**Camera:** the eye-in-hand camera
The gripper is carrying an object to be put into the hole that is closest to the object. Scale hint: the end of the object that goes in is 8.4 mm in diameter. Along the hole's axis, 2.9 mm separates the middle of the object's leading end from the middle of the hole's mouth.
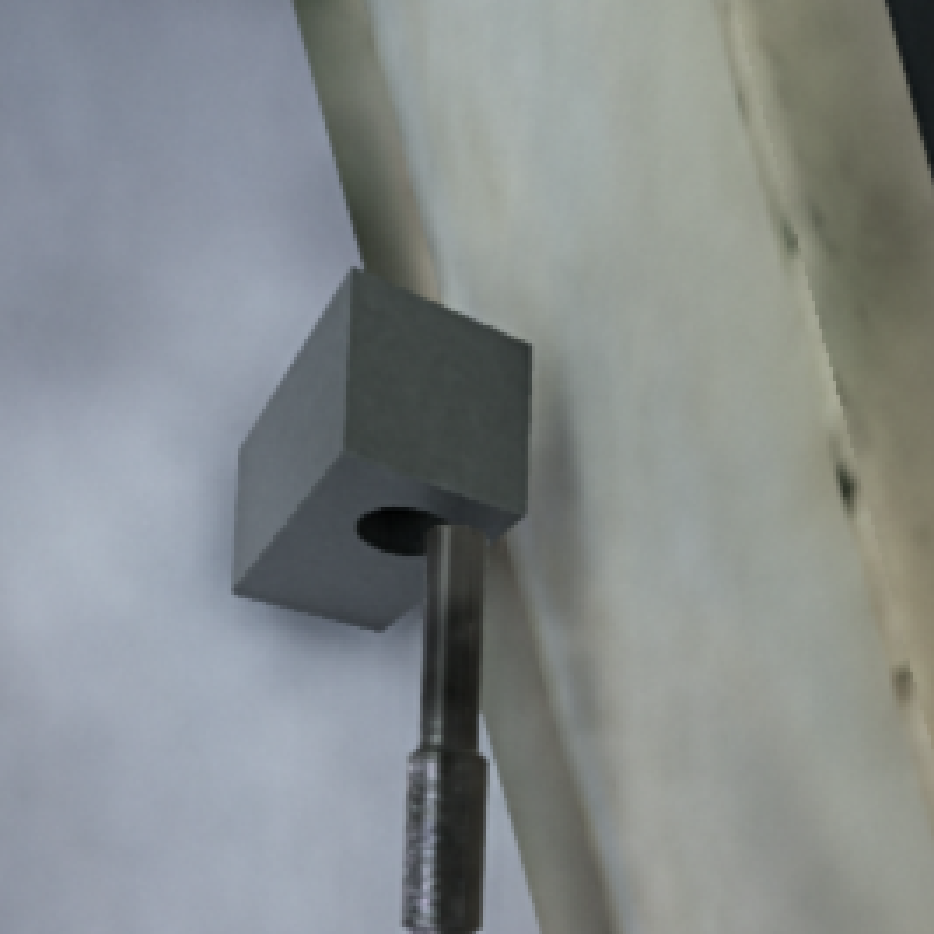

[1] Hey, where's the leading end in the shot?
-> (457, 534)
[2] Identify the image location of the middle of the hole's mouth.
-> (405, 532)
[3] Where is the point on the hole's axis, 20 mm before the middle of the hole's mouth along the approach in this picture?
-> (399, 670)
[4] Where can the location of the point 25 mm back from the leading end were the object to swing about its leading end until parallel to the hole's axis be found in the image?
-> (450, 714)
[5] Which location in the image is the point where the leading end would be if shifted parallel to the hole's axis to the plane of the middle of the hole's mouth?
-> (457, 514)
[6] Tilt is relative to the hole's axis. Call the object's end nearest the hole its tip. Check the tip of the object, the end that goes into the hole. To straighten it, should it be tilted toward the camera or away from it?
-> Away from it
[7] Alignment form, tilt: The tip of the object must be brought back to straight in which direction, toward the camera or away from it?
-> The tip must be brought back 8.4° away from the camera.
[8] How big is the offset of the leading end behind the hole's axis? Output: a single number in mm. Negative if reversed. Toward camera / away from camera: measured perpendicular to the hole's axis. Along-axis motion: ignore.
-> -6
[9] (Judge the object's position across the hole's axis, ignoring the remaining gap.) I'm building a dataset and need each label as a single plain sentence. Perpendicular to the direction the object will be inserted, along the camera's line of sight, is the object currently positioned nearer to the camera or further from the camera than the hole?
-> It is positioned nearer to the camera.
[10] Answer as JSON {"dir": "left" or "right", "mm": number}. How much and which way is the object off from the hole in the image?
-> {"dir": "right", "mm": 7}
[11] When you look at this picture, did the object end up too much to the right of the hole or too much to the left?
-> right
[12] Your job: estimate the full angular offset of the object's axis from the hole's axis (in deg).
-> 8.4
